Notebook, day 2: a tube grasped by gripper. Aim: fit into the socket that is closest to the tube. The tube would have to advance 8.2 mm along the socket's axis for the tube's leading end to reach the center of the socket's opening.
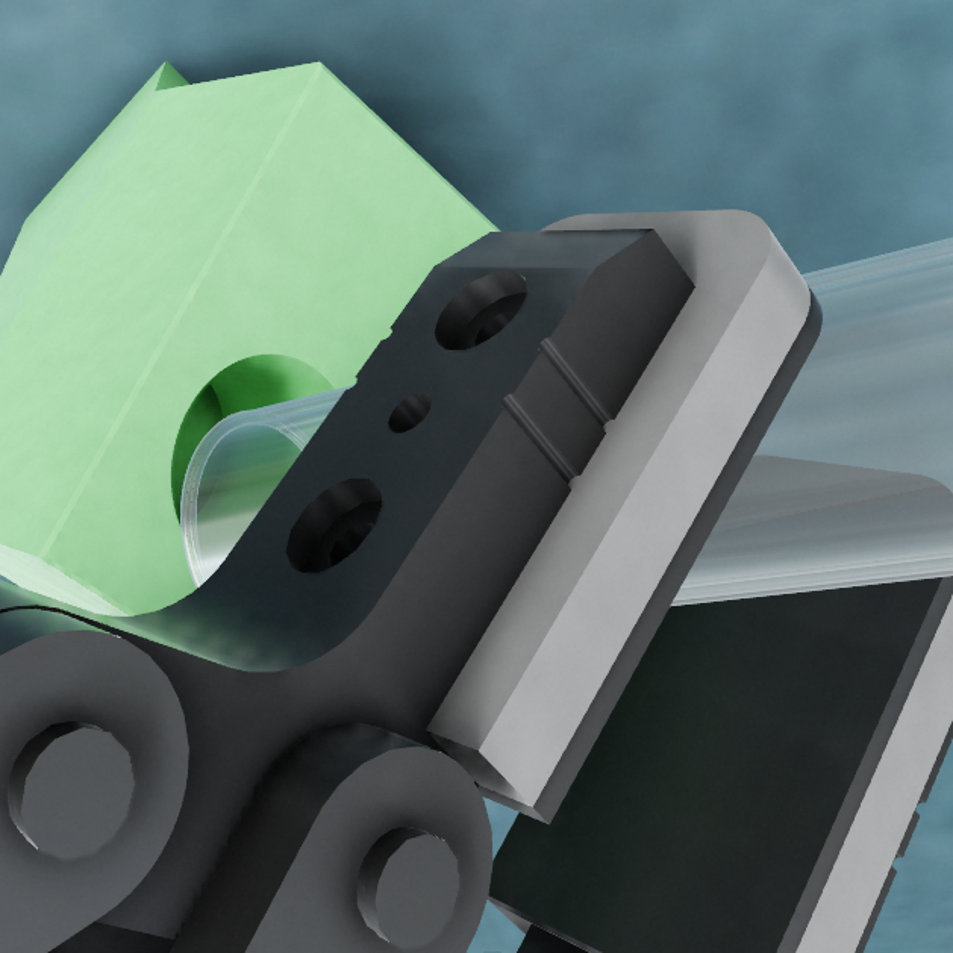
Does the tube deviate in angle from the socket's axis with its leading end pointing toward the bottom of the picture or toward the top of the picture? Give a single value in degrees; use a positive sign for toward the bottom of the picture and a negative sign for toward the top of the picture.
16.4

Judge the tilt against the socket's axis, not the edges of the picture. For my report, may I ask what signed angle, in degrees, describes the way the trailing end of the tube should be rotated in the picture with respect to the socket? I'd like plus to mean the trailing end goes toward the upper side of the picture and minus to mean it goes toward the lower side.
-16.4°

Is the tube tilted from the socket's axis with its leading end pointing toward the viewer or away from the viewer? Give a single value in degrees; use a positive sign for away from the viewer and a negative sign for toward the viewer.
-9.3

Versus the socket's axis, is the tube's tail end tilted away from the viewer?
yes

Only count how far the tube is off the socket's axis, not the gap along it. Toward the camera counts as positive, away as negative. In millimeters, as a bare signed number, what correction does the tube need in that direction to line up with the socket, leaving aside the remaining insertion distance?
-5

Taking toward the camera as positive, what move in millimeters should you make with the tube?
-5 mm

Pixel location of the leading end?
x=262, y=528

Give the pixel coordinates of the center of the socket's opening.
x=267, y=467

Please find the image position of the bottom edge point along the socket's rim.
x=244, y=582

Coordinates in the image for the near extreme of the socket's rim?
x=174, y=446

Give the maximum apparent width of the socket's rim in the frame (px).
230

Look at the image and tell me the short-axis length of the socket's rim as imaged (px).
183

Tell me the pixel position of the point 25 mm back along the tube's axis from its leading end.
x=501, y=485

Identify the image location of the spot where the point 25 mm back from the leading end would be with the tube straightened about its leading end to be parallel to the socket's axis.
x=459, y=575

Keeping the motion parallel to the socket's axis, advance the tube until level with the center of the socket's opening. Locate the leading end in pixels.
x=210, y=515
